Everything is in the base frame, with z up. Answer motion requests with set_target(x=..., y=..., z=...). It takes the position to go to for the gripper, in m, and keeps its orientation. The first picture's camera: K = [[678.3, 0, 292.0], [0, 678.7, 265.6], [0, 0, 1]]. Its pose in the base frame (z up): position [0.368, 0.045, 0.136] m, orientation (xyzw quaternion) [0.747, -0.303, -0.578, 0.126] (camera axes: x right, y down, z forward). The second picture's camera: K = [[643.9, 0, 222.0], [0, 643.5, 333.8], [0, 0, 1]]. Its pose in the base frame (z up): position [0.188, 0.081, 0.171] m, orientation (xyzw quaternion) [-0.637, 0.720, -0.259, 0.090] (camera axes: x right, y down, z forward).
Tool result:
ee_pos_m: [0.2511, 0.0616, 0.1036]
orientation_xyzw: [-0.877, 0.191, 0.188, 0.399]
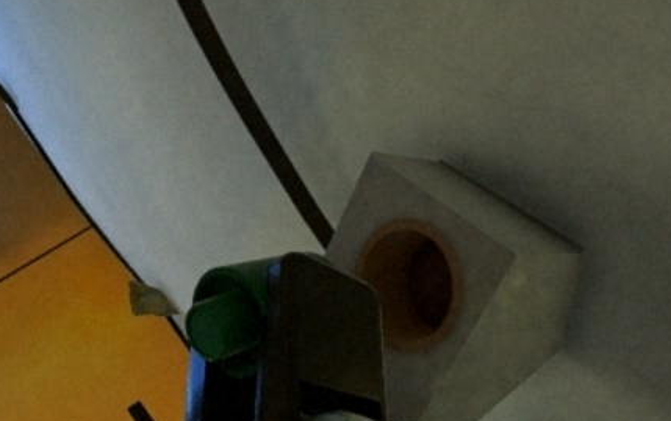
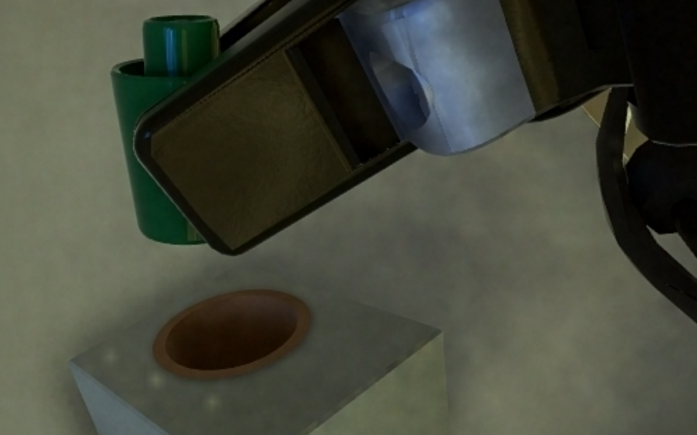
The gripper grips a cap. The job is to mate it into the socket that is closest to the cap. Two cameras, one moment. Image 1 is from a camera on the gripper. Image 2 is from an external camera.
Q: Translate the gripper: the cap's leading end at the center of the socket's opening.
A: set_target(x=0.2433, y=0.0528, z=0.0848)
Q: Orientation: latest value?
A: [-0.877, 0.191, 0.188, 0.399]
